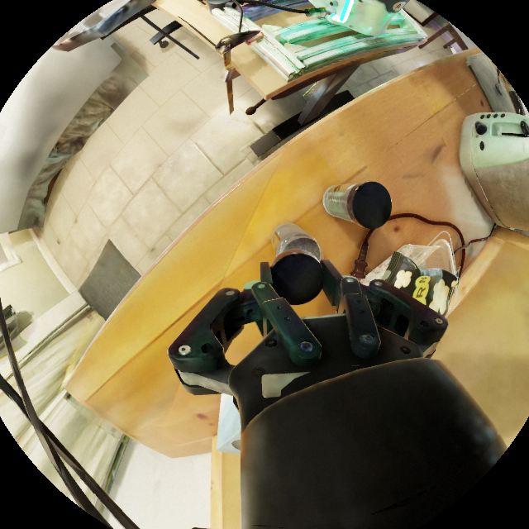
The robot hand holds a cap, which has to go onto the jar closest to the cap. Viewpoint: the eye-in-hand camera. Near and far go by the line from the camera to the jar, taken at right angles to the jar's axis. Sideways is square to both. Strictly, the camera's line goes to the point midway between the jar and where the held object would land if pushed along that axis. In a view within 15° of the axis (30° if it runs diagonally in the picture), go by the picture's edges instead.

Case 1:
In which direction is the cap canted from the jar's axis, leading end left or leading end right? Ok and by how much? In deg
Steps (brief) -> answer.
Leading end at (295, 274)
10 mm back along its center line: (296, 279)
If it were straight, that would be at (297, 279)
The difference has a component of 0.8 px left
At about 1.27 px/mm, that's 0.8 / 1.27 = 0.6 mm
Its back end leans asin(0.6 / 10) = 3° that way, so its leading end points right
=> right, 3 degrees

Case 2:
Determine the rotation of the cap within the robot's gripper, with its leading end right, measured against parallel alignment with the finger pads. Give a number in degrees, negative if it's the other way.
2

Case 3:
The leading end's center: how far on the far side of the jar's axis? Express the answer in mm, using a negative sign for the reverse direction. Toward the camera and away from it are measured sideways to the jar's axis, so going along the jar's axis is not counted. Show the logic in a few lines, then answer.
Leading end at (295, 274), jar at (301, 256)
Gap along the axis ≈ 21.8 mm
Pushed straight on, it lands at (290, 265)
Its miss has a component of 2.4 px to the far side
Scale that way ≈ 1.01 px/mm
Offset = 2.4 / 1.01 = 2.4 mm
=> 2.4
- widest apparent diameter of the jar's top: 40 px
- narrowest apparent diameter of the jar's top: 37 px
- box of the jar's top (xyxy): [281, 237, 319, 275]
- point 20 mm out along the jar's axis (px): (306, 263)
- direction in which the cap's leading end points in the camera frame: [0.01, -0.35, 0.94]
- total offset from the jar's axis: 12.5 mm
